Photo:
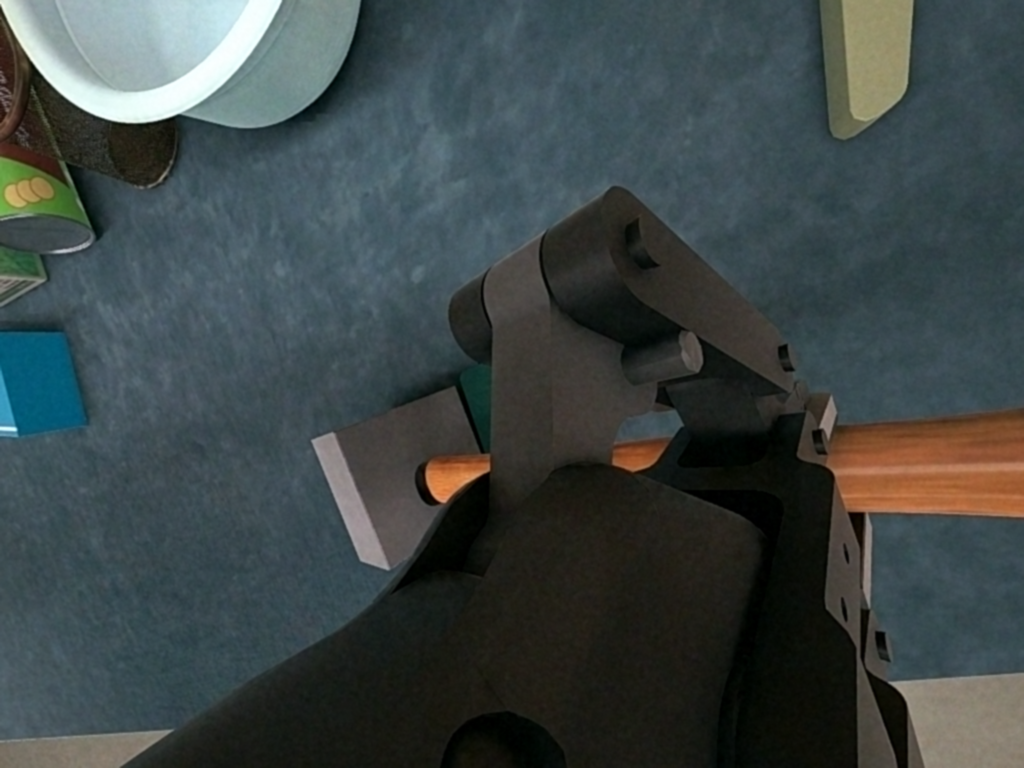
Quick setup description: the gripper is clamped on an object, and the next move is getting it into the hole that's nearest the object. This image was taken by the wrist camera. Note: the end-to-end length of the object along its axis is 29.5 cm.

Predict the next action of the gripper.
Shift the object 2.2 mm toward the bottom of the picture and 2.5 mm further from the camera. Then slide it straight in.
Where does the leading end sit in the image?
[440, 479]
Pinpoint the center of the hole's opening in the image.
[430, 483]
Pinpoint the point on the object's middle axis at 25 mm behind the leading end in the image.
[463, 478]
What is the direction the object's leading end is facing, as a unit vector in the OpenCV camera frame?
[-0.67, 0.20, 0.71]
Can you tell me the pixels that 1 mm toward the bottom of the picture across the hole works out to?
1.6
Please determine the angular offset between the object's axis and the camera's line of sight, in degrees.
32
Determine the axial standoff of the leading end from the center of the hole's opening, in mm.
15.5
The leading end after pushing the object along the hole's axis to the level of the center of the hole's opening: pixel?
[427, 480]
